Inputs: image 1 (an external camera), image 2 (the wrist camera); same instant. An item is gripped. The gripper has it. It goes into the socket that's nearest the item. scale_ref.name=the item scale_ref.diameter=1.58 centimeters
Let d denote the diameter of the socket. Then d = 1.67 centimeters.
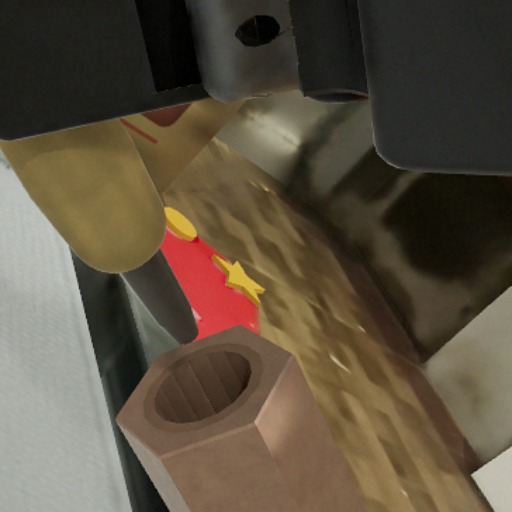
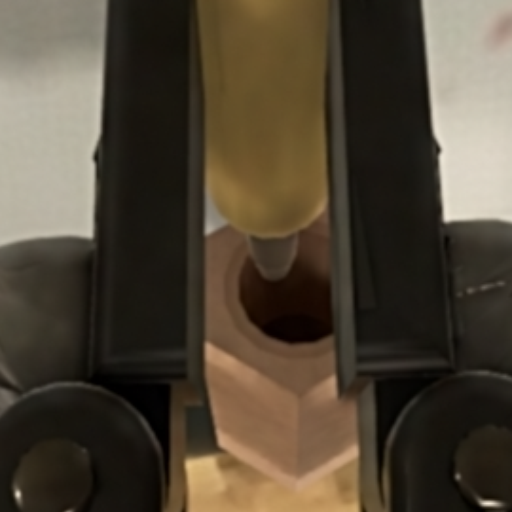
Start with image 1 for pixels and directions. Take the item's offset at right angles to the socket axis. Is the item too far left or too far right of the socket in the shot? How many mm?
Right, 1.7 mm

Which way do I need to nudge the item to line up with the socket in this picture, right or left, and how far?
Left, 1.7 mm

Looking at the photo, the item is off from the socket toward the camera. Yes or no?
Yes

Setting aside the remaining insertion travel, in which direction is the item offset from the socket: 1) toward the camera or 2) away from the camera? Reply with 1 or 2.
1

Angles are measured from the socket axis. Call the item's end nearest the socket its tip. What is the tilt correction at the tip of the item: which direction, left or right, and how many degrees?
Left, 4°
